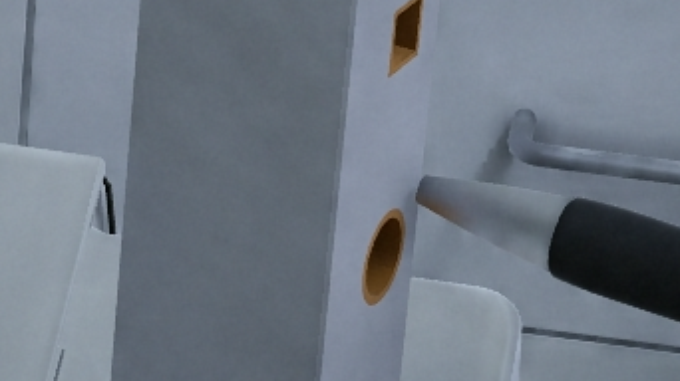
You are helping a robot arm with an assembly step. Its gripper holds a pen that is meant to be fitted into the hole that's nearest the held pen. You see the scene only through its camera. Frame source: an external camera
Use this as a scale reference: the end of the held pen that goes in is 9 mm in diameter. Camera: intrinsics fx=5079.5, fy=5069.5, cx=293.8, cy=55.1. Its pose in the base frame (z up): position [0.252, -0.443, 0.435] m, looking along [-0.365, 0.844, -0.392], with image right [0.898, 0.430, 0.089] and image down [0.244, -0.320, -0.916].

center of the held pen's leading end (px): (421, 188)
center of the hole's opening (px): (383, 257)
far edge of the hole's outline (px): (397, 260)
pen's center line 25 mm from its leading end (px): (616, 253)
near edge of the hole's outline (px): (370, 253)
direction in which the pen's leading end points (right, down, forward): [-0.90, -0.30, 0.31]
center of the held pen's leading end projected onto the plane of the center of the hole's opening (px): (410, 185)

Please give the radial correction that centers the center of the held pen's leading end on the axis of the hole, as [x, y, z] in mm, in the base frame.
[0.0, -6.1, -7.0]

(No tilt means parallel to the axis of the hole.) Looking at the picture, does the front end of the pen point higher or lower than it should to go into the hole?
higher

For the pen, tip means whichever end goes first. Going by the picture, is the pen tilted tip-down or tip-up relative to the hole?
tip-up

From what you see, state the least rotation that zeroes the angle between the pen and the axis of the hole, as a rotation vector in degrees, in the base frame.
[0, -4, -2]

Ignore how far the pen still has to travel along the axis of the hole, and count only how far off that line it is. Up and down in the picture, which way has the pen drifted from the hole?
Up

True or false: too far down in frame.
False

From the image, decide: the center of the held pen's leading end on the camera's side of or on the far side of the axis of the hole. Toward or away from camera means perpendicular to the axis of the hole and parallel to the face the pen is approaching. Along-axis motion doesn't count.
far side

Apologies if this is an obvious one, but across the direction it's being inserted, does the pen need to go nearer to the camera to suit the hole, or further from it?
nearer

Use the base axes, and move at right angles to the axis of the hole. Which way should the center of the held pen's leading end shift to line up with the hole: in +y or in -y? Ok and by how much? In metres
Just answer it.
-y, 0.006 m
